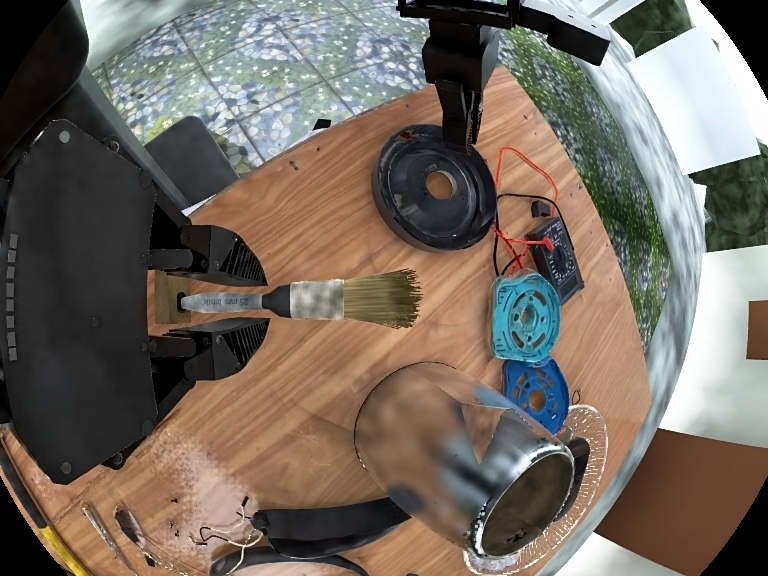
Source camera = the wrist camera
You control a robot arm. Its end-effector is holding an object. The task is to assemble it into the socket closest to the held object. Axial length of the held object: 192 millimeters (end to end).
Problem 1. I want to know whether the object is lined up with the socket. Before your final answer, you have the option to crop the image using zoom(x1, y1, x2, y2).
zoom(150, 260, 250, 360)
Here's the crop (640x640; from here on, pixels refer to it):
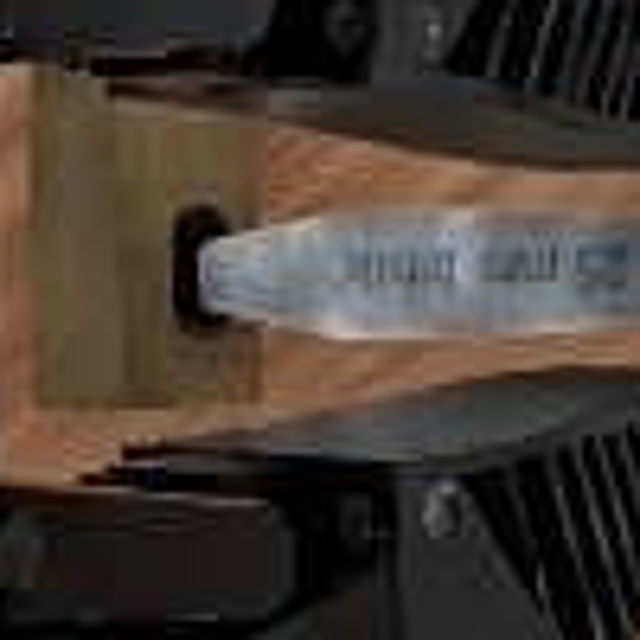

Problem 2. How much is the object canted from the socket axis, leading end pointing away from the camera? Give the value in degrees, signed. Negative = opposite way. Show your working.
If it were straight, the object would be seen about 39° from end-on
It's seen about 33° from end-on
Its back end leans 39 - 33 = 6° closer to the camera, so its leading end points farther from the camera
Answer: 6

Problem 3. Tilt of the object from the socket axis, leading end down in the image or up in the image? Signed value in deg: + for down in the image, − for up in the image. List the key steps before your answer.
Leading end at [217, 276]
50 mm back along its center line: [451, 272]
If it were straight, that would be at [485, 268]
The difference has a component of 3.3 px down in the image
At about 8.93 px/mm, that's 3.3 / 8.93 = 0.4 mm
Its back end leans asin(0.4 / 50) = 0° that way
Answer: 0
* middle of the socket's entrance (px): [202, 271]
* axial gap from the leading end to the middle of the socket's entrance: 3.1 mm
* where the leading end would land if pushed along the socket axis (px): [203, 276]
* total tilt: 6 degrees
